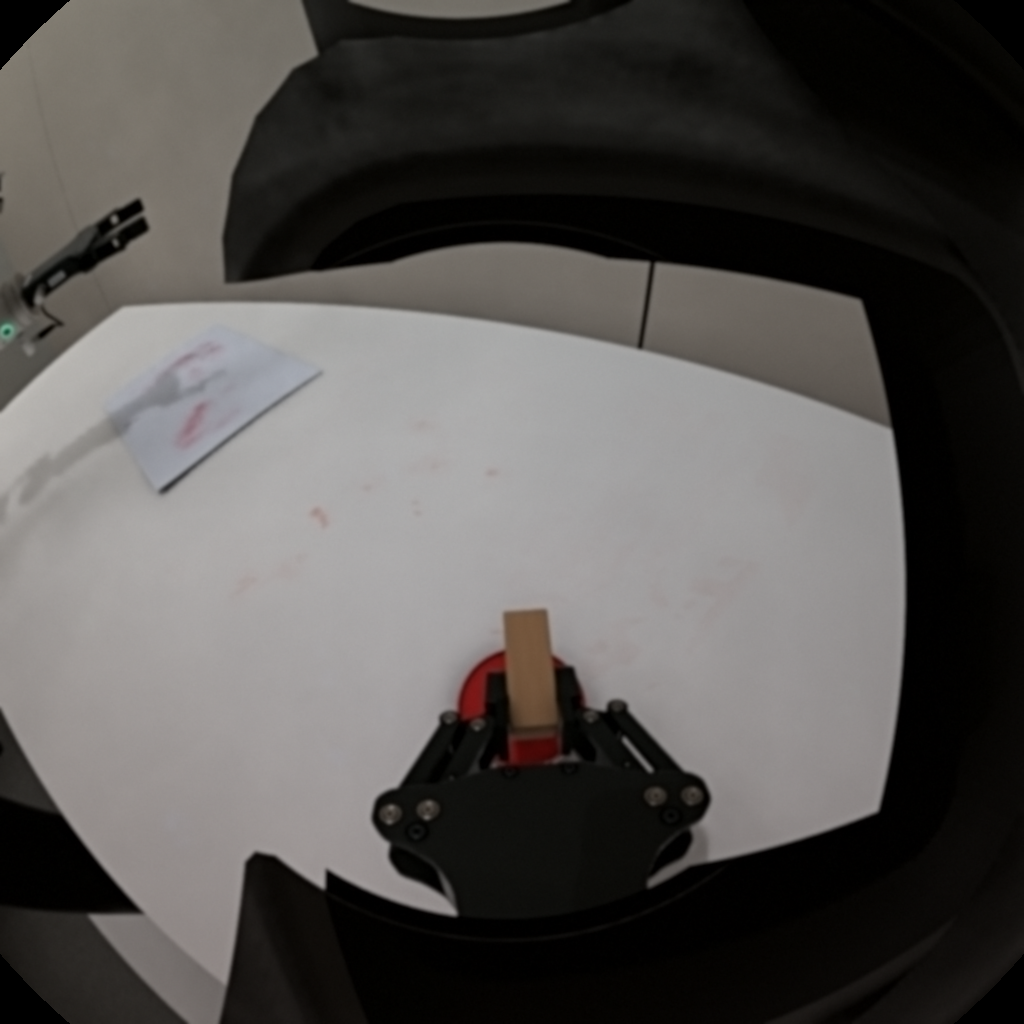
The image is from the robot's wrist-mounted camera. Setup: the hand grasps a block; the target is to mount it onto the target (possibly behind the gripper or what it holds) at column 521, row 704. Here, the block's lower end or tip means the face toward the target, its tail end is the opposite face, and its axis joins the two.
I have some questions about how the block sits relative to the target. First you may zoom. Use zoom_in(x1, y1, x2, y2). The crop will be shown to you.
zoom_in(400, 570, 660, 830)
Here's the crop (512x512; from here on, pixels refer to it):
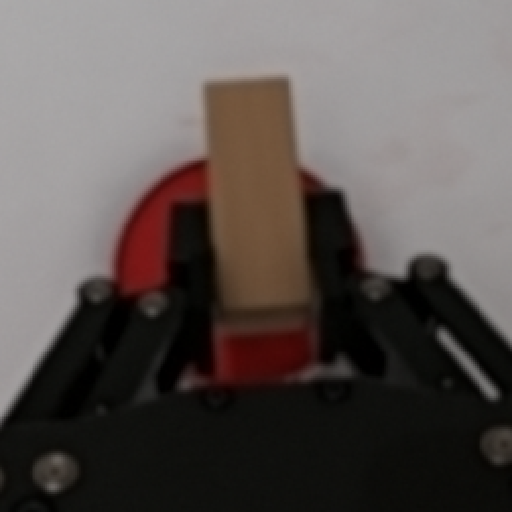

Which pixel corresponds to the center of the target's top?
(239, 265)

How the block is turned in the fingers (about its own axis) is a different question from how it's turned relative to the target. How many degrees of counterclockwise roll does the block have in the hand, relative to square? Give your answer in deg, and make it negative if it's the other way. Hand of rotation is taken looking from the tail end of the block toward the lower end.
0.8

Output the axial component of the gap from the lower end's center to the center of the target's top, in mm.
40

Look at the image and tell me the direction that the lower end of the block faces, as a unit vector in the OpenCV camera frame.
[0.02, 0.59, 0.80]

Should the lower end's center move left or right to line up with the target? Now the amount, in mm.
3 mm left

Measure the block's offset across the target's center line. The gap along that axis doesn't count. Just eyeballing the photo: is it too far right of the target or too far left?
It's too far right.

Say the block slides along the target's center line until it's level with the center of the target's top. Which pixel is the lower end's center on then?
(252, 276)

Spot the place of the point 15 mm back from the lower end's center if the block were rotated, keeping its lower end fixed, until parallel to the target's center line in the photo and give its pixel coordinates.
(254, 206)

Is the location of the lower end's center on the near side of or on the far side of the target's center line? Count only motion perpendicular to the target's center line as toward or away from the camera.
Near side

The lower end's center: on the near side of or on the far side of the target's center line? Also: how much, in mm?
3 mm to the near side

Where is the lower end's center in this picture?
(253, 229)

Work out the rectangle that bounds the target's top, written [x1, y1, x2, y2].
[113, 151, 364, 388]
